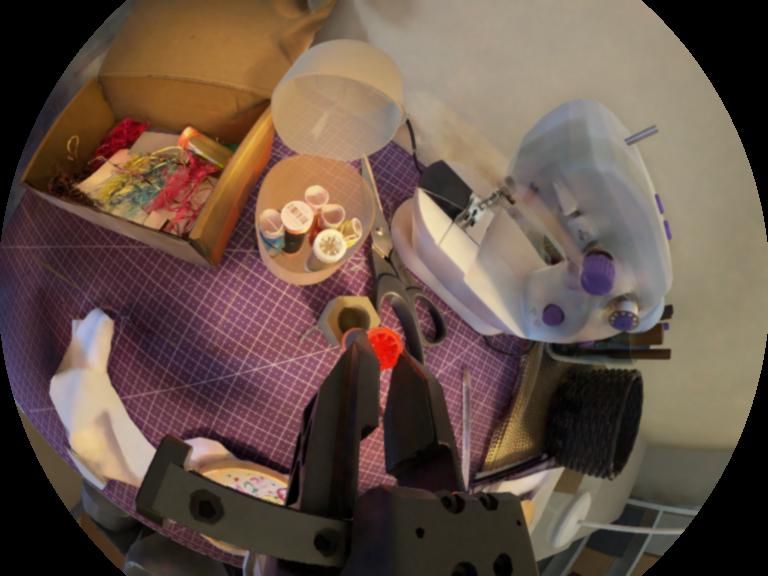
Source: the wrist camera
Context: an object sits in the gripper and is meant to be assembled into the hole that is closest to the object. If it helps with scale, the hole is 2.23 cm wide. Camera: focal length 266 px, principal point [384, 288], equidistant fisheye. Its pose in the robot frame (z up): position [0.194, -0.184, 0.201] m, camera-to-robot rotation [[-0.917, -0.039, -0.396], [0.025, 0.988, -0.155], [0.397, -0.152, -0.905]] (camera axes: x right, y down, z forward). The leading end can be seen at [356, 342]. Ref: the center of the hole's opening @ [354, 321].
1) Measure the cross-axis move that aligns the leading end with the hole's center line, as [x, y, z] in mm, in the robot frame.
[-0.7, -13.9, 0.0]

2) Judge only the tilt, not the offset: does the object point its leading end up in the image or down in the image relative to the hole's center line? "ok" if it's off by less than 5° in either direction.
ok

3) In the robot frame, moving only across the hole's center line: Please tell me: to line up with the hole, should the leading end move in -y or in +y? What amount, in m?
-y, 0.0139 m

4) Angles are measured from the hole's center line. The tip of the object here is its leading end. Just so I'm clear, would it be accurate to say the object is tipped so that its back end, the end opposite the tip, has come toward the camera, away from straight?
Yes

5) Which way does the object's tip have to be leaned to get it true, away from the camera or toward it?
Toward

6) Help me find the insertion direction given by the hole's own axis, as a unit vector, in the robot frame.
[0.00, 0.00, -1.00]

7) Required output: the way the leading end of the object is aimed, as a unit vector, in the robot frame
[-0.10, 0.00, -0.99]
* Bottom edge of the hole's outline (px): [354, 338]
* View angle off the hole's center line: 17°
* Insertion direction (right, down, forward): [-0.40, 0.15, 0.90]
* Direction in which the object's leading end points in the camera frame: [-0.30, 0.15, 0.94]
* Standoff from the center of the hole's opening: 0.0051 m
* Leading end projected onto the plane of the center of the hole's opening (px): [353, 342]
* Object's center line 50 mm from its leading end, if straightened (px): [389, 347]
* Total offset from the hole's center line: 0.0139 m
